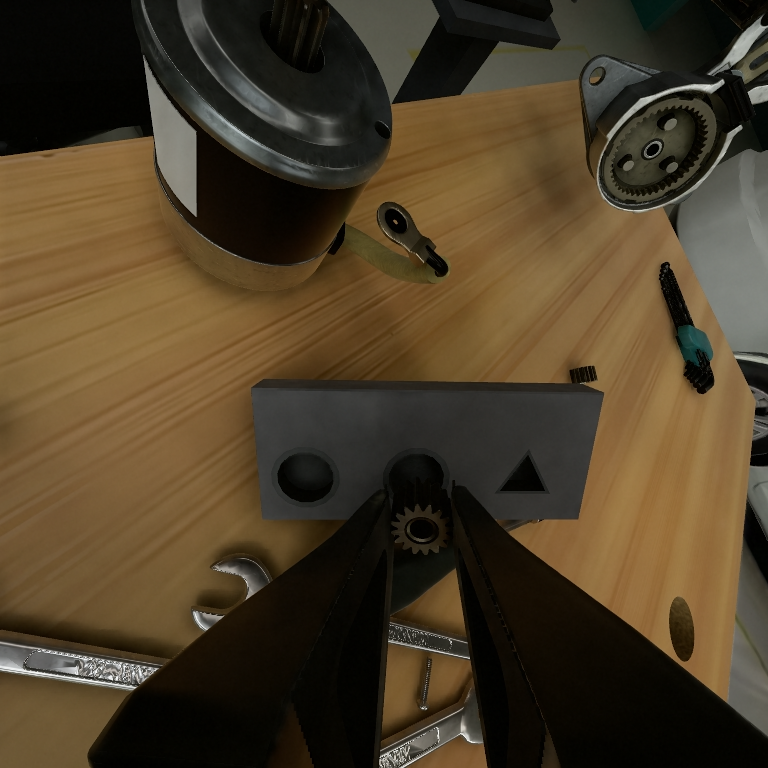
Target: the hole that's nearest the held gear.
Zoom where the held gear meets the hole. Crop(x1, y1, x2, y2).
crop(360, 420, 480, 540)
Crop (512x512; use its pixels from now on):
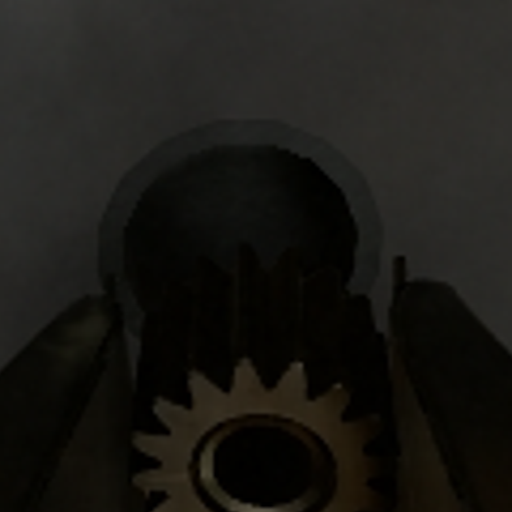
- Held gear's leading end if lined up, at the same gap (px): (262, 344)
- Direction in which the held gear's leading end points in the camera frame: [0.11, -0.32, 0.94]

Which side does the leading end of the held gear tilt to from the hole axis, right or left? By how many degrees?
Right, 8°

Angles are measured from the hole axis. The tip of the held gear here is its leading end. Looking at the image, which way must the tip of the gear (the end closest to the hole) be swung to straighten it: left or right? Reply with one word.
left

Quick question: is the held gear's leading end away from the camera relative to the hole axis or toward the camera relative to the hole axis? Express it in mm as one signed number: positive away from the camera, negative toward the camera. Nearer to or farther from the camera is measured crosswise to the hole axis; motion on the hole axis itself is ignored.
0.0
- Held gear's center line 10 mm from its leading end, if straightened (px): (282, 432)
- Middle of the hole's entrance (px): (240, 250)
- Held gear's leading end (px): (262, 344)
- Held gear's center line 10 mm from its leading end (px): (262, 440)
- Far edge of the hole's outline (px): (263, 350)
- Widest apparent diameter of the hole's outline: 237 px
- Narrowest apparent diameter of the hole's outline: 207 px
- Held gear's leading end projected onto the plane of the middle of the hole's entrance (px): (239, 250)
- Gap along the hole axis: 13.3 mm
